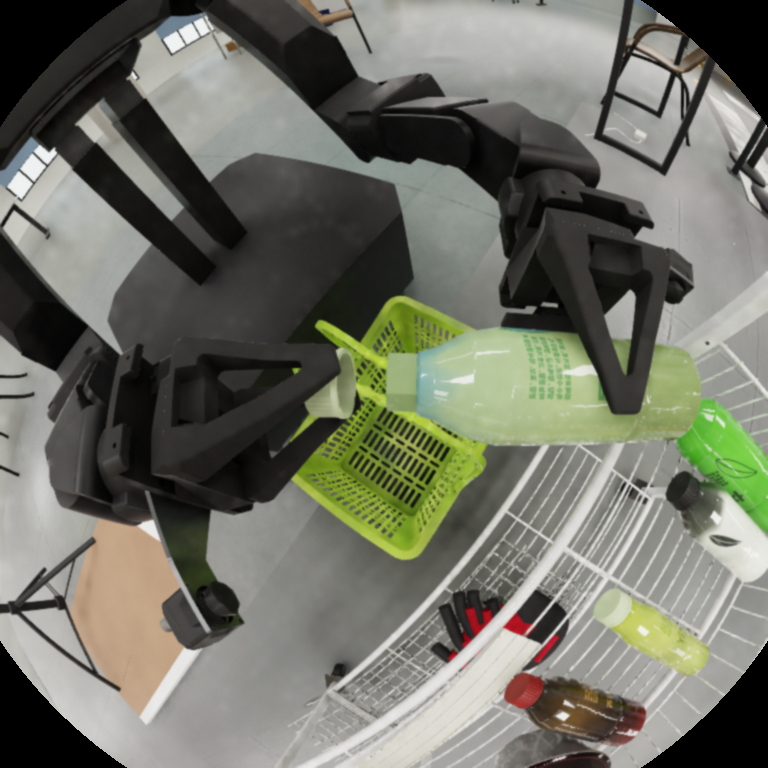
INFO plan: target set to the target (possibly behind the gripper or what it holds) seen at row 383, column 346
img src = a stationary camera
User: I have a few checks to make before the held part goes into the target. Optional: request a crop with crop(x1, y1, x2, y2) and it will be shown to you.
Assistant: crop(250, 210, 580, 540)
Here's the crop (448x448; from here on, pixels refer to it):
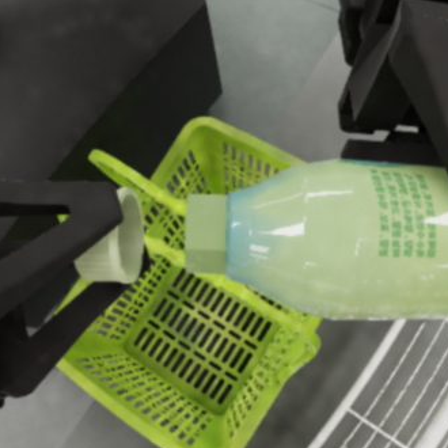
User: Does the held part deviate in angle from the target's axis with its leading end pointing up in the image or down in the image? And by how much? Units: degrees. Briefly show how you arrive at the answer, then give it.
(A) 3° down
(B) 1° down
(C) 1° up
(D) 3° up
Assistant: Leading end at (188, 234)
50 mm back along its center line: (338, 239)
If it were straight, that would be at (341, 231)
The difference has a component of 8.0 px down in the image
At about 3.07 px/mm, that's 8.0 / 3.07 = 2.6 mm
Its back end leans asin(2.6 / 50) = 3° that way, so its leading end points up in the image
So: D
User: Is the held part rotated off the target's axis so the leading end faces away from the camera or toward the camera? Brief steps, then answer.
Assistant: If it were straight, the held part would be seen about 81° from end-on
It's seen about 86° from end-on
Its back end leans 86 - 81 = 5° away from the camera, so its leading end points toward the camera
So: toward
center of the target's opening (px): (130, 235)
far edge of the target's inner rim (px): (141, 235)
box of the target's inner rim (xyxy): [117, 193, 141, 277]
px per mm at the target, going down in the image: 3.0
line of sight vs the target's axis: 73°
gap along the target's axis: 19.4 mm
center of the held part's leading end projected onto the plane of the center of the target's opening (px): (130, 235)
